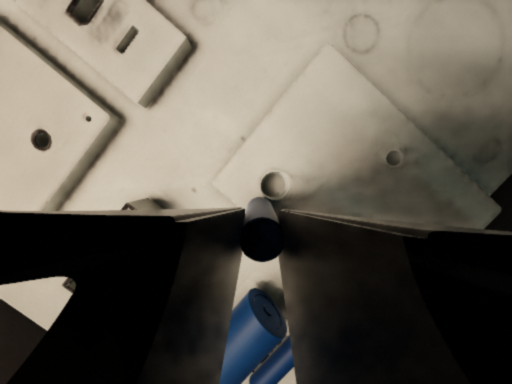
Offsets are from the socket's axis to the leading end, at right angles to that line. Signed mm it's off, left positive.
9.4 mm
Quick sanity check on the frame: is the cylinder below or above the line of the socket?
Below
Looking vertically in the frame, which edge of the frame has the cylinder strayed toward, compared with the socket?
The bottom edge
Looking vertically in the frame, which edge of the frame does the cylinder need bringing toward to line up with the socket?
The top edge
